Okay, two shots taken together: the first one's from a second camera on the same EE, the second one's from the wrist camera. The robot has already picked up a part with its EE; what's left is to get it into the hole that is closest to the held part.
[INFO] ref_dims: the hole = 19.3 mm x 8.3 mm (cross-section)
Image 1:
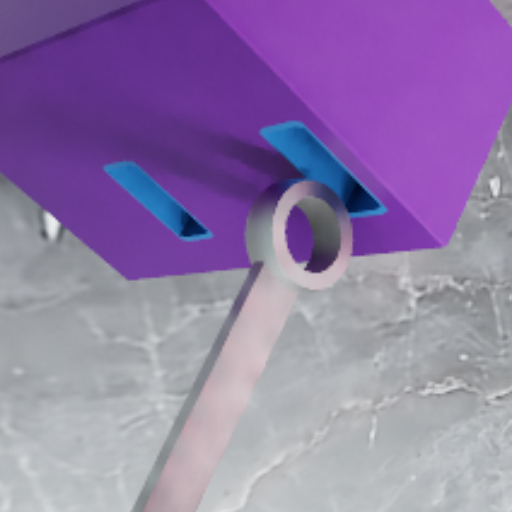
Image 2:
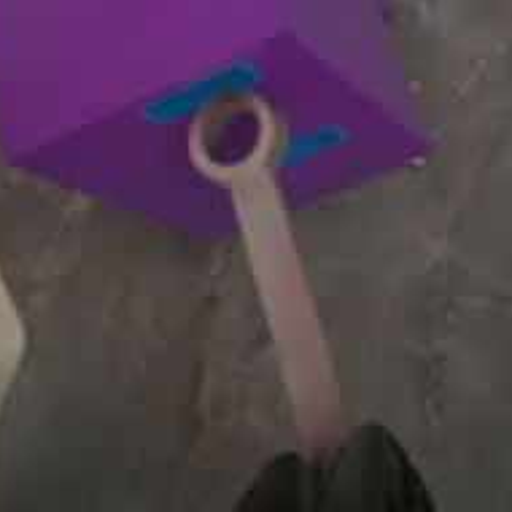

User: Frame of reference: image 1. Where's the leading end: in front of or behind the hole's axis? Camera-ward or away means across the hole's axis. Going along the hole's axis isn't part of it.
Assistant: behind

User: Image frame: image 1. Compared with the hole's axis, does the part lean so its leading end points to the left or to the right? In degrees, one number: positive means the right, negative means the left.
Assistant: -1

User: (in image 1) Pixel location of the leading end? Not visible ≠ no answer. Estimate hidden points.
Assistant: x=321, y=190

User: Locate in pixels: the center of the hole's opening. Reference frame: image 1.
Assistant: x=323, y=171

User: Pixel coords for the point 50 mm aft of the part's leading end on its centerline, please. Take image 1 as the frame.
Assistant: x=181, y=484

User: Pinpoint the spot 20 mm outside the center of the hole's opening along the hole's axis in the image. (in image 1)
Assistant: x=267, y=281

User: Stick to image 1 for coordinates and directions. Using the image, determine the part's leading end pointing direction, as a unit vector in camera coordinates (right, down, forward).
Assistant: [0.43, -0.83, 0.37]

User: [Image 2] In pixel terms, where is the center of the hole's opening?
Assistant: x=200, y=93

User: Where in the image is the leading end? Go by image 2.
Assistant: x=224, y=94

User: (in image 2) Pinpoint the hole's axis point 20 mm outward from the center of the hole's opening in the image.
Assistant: x=230, y=200

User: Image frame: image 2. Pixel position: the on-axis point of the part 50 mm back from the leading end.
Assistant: x=312, y=381

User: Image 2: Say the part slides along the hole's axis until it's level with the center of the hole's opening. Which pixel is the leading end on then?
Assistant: x=223, y=91

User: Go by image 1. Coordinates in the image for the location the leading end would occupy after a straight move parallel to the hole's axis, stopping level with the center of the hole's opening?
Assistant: x=323, y=187
